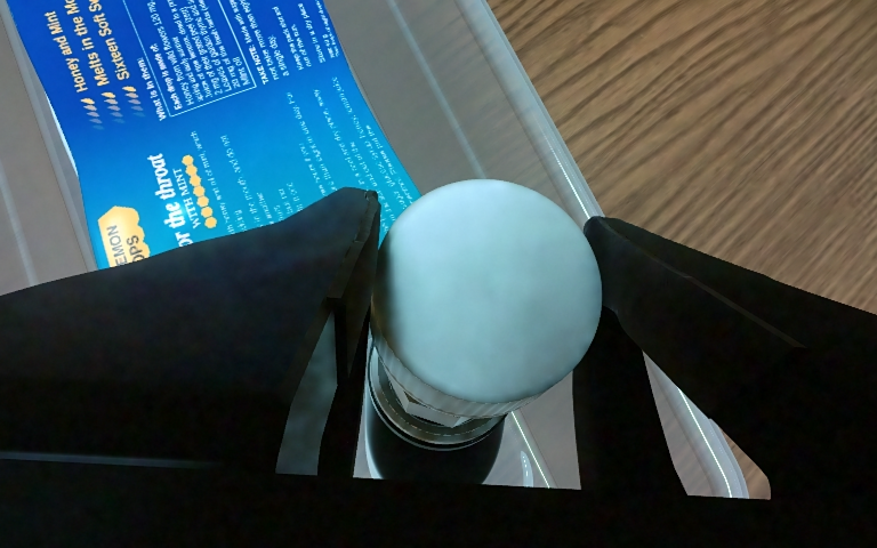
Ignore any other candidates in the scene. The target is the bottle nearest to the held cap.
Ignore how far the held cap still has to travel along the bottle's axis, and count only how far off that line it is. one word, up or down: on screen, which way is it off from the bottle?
down
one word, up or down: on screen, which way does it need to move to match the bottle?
up
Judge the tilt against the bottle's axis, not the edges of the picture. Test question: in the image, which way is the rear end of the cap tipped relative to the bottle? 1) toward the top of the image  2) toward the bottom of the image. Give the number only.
2
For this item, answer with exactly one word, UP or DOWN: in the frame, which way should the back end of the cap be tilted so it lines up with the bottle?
UP
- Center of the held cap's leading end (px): (473, 313)
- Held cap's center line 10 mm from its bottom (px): (483, 296)
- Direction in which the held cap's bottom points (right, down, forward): [-0.08, 0.28, 0.96]
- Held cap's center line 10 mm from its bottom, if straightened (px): (483, 292)
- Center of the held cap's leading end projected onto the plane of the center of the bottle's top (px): (452, 359)
